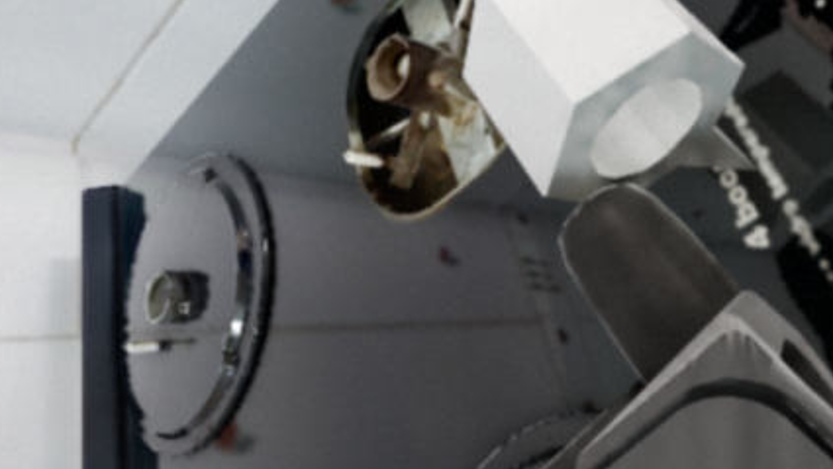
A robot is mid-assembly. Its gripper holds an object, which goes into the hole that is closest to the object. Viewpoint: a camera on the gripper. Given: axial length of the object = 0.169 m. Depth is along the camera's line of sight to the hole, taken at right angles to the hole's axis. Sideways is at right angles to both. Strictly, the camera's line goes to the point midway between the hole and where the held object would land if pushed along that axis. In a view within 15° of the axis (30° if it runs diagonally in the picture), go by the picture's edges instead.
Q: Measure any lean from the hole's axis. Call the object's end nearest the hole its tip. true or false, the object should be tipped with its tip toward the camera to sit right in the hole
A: false

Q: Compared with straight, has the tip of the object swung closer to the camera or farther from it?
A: closer

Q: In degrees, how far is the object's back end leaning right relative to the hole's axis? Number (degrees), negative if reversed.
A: 1

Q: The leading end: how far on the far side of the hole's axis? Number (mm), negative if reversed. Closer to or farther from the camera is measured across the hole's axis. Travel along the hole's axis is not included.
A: 4.0

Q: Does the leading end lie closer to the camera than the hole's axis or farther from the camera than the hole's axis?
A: farther
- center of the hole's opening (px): [647, 130]
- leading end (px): [591, 205]
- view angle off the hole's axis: 61°
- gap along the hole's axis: 3.9 mm
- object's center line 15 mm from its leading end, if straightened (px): [628, 257]
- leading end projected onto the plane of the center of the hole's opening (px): [582, 192]
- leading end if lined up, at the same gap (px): [657, 142]
